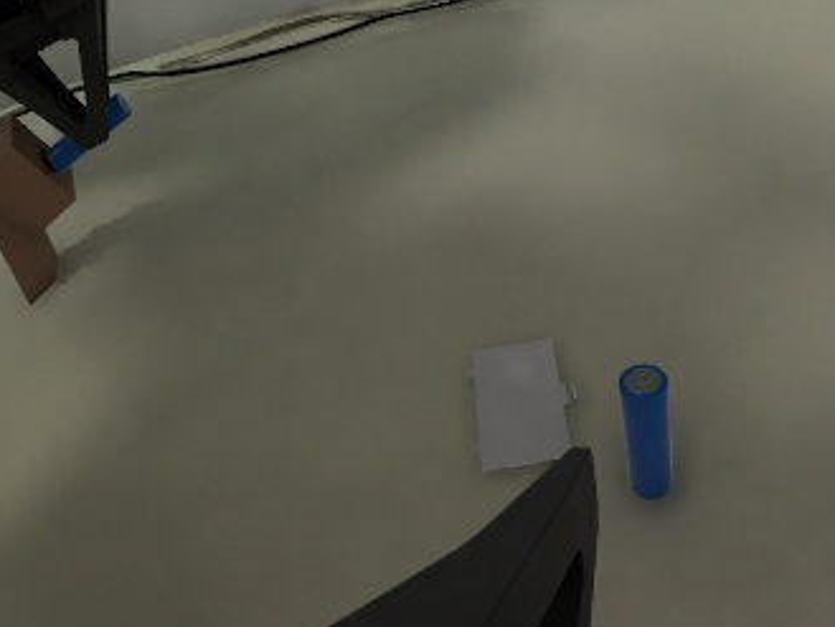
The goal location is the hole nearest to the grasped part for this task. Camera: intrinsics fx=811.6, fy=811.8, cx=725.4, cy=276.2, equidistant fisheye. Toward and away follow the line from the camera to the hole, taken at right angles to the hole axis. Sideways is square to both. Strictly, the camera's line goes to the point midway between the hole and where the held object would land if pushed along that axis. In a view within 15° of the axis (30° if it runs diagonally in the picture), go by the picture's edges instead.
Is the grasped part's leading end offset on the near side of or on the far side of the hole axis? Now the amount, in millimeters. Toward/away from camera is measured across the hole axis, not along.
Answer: Hard to tell from this view: probably between 6.0 mm to the near side and 9.0 mm to the far side. I'd look again from closer, or from another side.
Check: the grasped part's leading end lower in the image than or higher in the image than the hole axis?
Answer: Lower
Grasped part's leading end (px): [54, 162]
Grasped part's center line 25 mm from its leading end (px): [88, 132]
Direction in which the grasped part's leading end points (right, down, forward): [-0.80, 0.55, -0.22]
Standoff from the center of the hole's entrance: 3.6 mm
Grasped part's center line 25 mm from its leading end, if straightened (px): [87, 131]
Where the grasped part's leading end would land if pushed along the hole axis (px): [49, 166]
